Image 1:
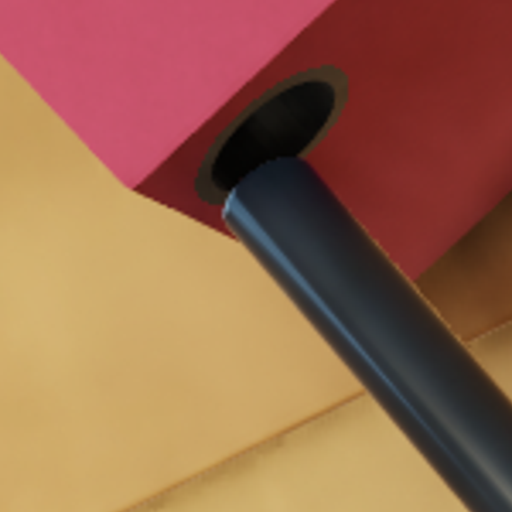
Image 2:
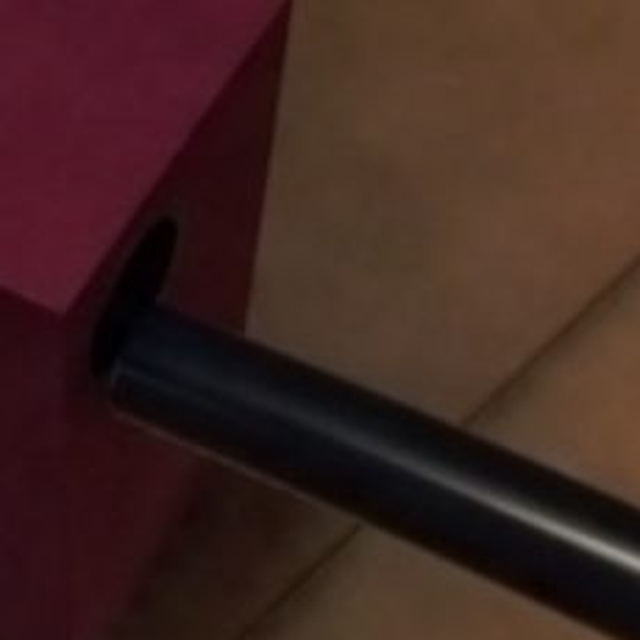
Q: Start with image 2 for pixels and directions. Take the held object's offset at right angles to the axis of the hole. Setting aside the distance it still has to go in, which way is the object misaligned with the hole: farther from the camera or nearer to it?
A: Nearer

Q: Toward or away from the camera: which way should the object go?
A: Away from the camera

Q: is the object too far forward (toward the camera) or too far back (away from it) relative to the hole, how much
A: too far forward, 1.0 mm

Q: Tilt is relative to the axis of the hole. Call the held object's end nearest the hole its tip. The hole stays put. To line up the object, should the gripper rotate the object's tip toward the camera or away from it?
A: Rotate the tip 8.3° toward the camera.

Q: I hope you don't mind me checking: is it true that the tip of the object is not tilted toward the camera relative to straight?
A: Yes

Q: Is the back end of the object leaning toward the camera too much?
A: Yes

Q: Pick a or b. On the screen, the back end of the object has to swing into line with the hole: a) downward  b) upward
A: a

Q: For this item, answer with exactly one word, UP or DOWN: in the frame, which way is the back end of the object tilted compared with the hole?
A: UP

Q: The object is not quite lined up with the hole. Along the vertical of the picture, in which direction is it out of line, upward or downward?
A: Downward
